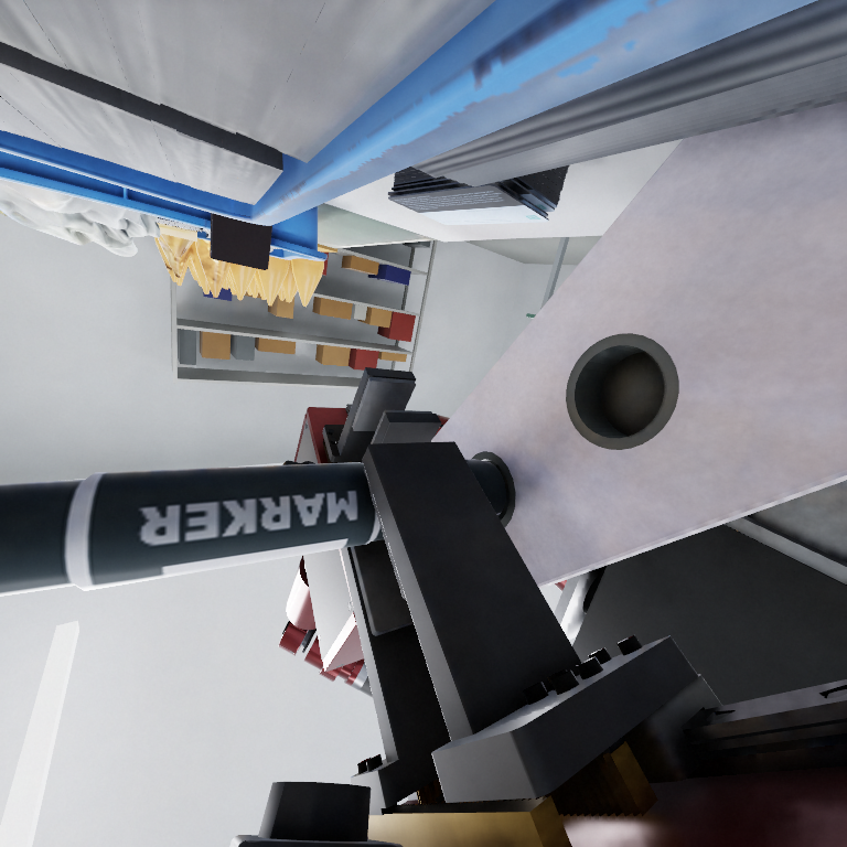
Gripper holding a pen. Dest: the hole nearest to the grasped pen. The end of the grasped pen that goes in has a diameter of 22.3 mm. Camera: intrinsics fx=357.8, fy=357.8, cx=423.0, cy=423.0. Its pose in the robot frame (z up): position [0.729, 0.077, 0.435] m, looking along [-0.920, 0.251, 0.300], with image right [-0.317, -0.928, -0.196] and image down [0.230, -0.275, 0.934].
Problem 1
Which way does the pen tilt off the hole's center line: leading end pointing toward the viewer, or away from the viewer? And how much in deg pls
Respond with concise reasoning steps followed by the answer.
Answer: Leading end at (485, 490)
50 mm back along its center line: (352, 503)
If it were straight, that would be at (352, 502)
The difference has a component of 0.8 px toward the viewer
At about 1.13 px/mm, that's 0.8 / 1.13 = 0.7 mm
Its back end leans asin(0.7 / 50) = 1° that way, so its leading end points away from the viewer
Answer: away, 1°

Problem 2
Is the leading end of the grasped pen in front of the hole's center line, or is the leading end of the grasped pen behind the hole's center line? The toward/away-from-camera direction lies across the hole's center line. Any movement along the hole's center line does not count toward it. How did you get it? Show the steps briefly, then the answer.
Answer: Leading end at (485, 490), hole at (486, 491)
Gap along the axis ≈ 2.2 mm
Pushed straight in, it lands at (490, 489)
Its miss has a component of 3.5 px toward the viewer
Scale that way ≈ 1.77 px/mm
Offset = 3.5 / 1.77 = 2.0 mm
Answer: in front

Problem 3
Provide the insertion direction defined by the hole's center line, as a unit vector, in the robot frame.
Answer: [-0.73, -0.68, 0.00]

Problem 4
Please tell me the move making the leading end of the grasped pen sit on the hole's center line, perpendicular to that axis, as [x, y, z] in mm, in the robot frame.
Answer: [-1.0, 1.0, 1.5]

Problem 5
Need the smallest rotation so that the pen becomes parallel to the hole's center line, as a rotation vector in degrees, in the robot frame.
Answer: [0, 0, 1]
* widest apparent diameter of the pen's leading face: 60 px
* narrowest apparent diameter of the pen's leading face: 39 px
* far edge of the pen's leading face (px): (467, 491)
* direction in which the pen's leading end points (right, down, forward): [0.86, 0.02, 0.52]
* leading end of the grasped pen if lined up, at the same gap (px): (482, 491)
